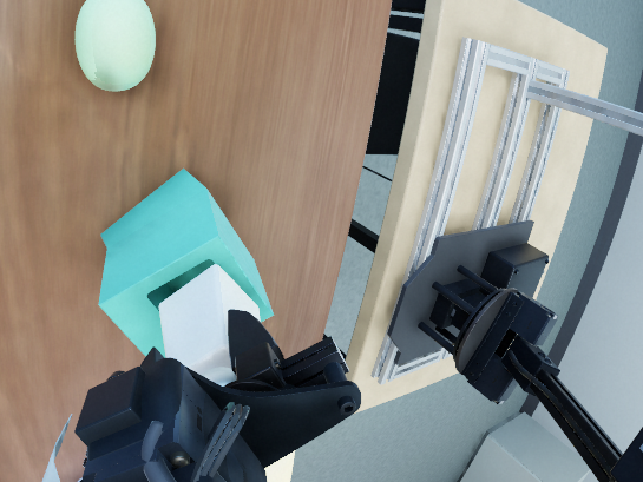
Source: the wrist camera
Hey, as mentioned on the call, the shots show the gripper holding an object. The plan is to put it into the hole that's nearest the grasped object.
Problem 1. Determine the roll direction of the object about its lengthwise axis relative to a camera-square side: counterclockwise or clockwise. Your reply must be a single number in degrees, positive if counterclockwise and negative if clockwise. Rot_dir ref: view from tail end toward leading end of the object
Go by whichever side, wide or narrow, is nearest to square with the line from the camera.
34

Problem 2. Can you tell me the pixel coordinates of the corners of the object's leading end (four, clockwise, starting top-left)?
[156, 304], [216, 261], [260, 307], [202, 346]

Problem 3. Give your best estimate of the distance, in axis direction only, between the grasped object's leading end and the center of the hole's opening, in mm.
6

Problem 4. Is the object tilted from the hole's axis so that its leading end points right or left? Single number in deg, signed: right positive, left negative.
2

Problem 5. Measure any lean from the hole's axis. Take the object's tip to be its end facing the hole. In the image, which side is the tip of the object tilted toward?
Right

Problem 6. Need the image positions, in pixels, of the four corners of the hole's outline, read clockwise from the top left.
[145, 294], [210, 257], [246, 307], [184, 341]

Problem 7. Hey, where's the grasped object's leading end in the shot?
[209, 306]

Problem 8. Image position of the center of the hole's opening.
[196, 301]

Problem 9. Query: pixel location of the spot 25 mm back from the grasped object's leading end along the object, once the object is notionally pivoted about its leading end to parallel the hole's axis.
[214, 338]

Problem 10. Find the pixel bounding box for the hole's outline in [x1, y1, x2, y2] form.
[145, 257, 246, 341]

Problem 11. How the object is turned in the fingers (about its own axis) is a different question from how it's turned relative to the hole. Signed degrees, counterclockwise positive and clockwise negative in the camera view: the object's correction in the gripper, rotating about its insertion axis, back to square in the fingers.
-9°

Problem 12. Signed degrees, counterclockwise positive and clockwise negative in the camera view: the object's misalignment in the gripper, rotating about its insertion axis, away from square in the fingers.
9°

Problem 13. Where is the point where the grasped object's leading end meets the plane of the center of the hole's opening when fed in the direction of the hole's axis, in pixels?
[207, 298]

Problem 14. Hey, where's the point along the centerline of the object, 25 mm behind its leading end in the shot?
[212, 337]

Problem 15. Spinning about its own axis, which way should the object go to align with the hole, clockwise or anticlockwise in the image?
It should go clockwise.

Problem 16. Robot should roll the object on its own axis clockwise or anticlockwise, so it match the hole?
clockwise

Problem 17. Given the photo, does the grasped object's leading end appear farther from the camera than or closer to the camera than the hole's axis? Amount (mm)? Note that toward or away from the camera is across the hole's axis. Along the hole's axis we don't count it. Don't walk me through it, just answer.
1 mm closer

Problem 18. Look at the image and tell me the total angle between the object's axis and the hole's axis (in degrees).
2
